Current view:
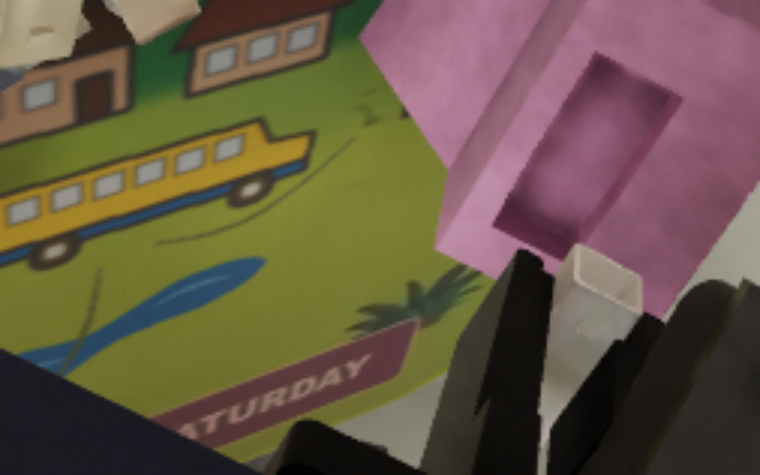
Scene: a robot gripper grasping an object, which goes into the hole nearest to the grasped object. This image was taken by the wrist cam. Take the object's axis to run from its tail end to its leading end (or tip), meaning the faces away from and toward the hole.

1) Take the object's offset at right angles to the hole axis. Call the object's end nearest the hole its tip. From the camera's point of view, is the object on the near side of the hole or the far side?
The far side.

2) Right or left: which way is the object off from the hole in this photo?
It's off to the left.

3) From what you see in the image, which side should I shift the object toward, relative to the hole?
The right

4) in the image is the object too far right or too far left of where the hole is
too far left
